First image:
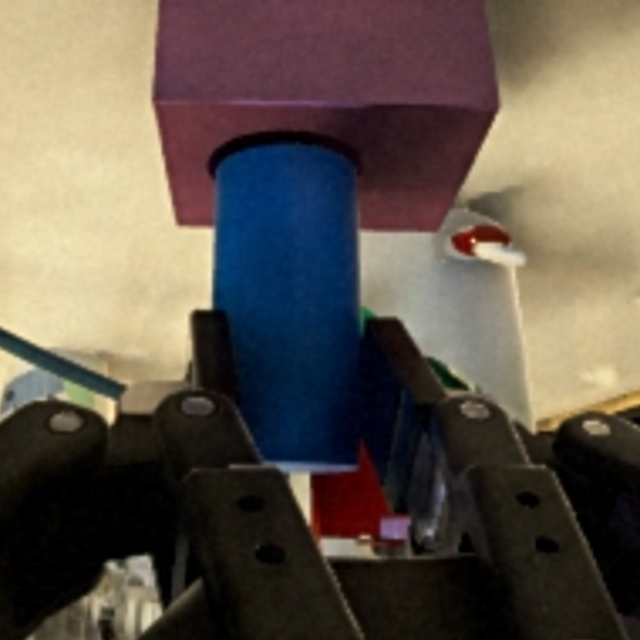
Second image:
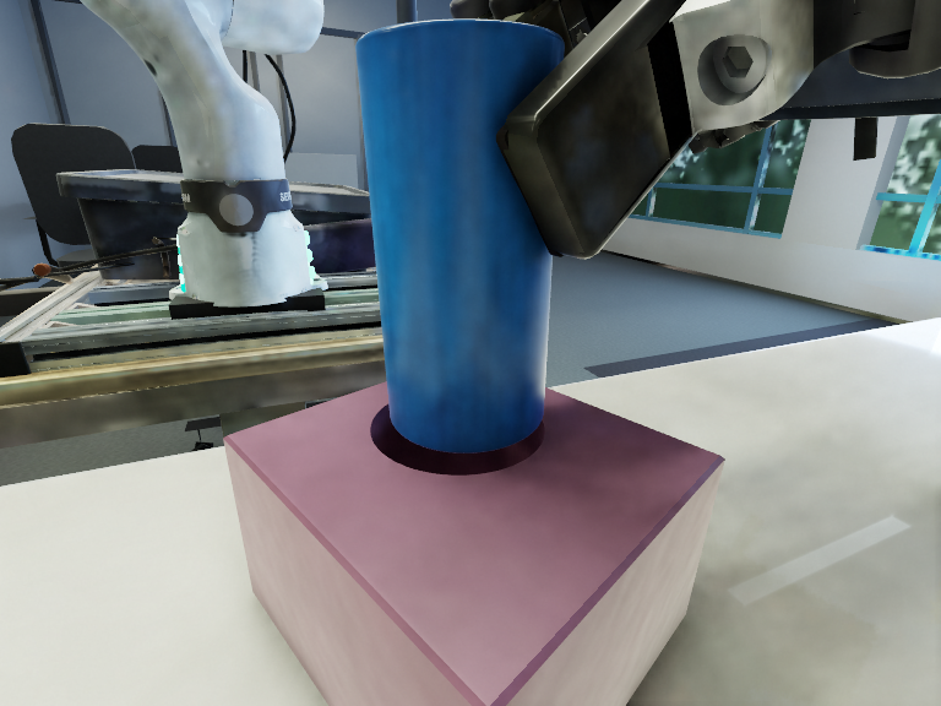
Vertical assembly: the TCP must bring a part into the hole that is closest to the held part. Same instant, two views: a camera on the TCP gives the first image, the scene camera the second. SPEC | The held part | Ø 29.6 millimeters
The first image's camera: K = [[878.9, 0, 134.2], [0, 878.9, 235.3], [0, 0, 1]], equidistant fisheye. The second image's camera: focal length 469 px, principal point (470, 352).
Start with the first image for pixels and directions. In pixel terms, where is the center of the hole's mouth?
(285, 168)
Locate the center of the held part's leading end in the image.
(286, 172)
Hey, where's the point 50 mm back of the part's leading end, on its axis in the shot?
(284, 413)
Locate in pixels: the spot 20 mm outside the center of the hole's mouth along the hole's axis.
(285, 256)
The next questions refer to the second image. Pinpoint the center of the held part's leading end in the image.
(466, 410)
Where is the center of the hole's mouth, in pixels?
(458, 423)
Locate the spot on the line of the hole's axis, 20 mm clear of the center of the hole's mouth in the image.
(459, 325)
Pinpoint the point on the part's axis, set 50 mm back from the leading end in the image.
(461, 126)
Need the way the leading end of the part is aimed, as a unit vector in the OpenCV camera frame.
[0.01, 0.92, 0.40]
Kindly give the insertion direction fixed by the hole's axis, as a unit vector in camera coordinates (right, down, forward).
[-0.02, 0.93, 0.36]
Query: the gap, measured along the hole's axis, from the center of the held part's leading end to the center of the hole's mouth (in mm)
2 mm
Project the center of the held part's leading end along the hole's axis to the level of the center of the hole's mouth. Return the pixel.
(466, 419)
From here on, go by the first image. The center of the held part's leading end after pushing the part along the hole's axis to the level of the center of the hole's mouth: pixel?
(286, 163)
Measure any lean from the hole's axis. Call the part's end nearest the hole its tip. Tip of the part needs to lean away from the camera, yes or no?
Yes
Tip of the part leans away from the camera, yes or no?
No
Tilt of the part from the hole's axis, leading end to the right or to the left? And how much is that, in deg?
0°
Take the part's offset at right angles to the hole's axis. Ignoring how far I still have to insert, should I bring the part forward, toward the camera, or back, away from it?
I should bring it back.
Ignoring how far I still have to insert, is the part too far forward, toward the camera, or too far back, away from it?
It's too far forward.
